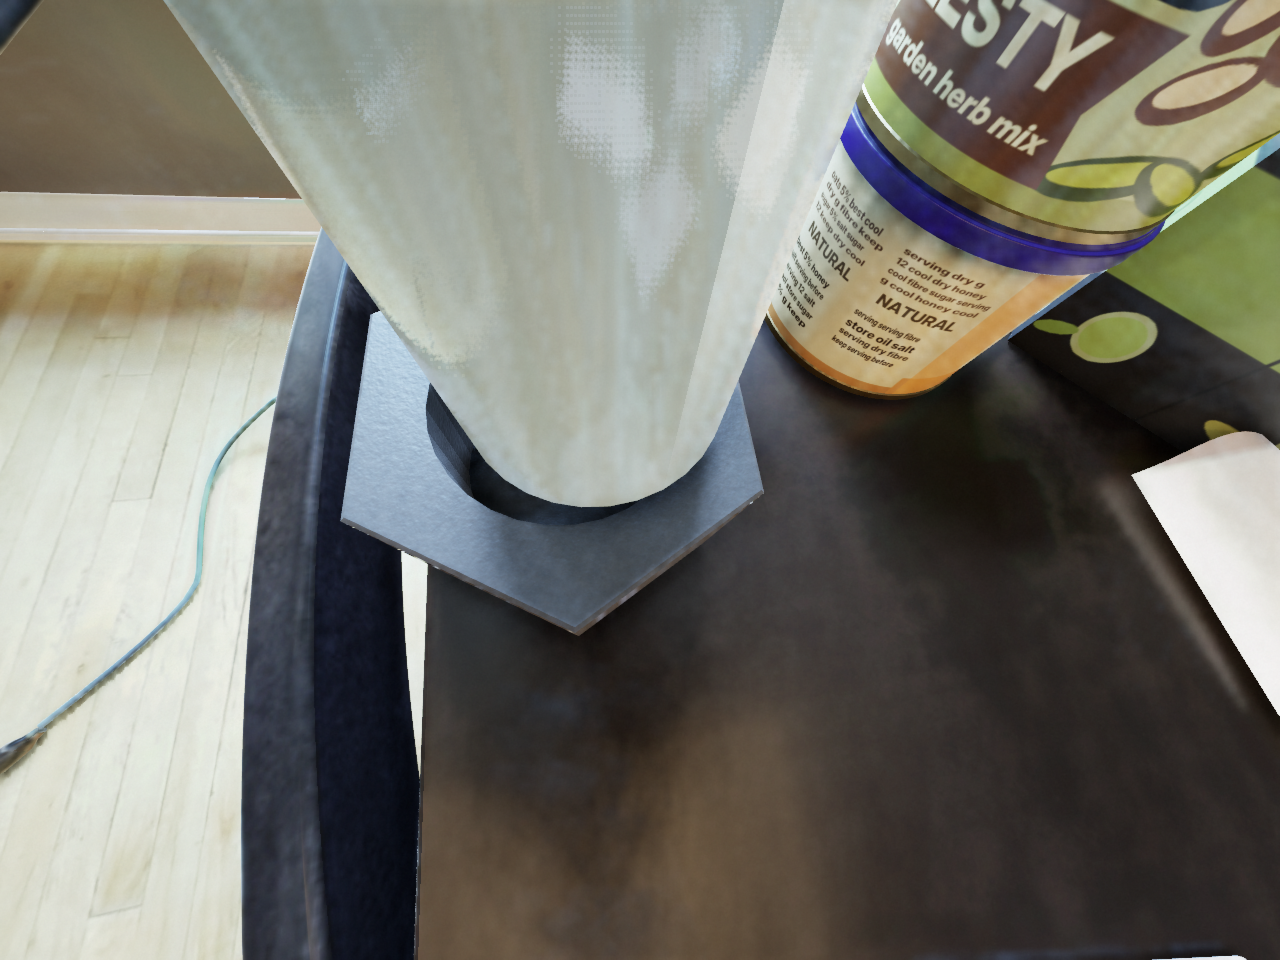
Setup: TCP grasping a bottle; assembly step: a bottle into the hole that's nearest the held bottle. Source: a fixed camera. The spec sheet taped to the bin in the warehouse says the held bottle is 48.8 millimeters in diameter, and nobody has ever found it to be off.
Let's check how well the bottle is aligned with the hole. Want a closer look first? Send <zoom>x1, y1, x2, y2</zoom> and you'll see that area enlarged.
<zoom>240, 0, 930, 690</zoom>
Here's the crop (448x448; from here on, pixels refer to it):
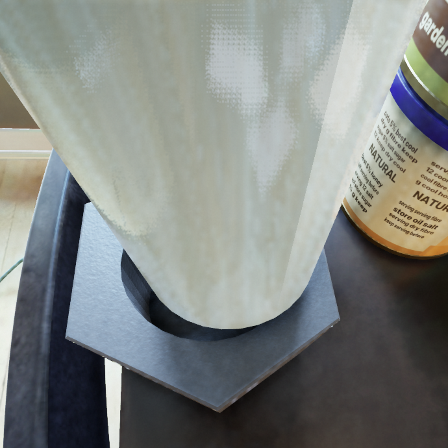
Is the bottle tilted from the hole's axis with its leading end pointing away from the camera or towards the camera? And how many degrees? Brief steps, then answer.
If it were straight, the bottle would be seen about 34° from end-on
It's seen about 36° from end-on
Its upper end leans 36 - 34 = 2° away from the camera, so its leading end points towards the camera
=> 2° towards
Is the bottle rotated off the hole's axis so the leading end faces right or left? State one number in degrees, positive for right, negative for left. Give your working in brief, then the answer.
Leading end at (230, 250)
30 mm back along its center line: (221, 155)
If it were straight, that would be at (234, 160)
The difference has a component of 13.1 px left
At about 5.3 px/mm, that's 13.1 / 5.3 = 2.5 mm
Its upper end leans asin(2.5 / 30) = 5° that way, so its leading end points right
=> 5
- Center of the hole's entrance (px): (209, 259)
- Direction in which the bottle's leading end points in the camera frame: [-0.04, 0.39, 0.92]
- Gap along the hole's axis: 3.9 mm
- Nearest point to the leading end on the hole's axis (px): (209, 252)
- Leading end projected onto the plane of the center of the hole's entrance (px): (230, 257)
